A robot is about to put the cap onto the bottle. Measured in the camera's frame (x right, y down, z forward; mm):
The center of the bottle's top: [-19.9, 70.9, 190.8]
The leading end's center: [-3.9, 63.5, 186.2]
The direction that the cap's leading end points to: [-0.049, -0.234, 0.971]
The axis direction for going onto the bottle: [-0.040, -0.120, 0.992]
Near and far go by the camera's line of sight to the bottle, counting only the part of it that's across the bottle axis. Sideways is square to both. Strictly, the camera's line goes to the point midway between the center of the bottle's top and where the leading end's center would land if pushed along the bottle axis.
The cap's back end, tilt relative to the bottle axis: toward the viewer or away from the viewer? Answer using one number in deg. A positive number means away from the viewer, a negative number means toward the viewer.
7

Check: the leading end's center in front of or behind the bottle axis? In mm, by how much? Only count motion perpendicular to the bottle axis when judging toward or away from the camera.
in front, 8.7 mm

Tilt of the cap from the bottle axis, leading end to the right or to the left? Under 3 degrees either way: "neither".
neither

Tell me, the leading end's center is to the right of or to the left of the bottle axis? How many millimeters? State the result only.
right, 15.5 mm
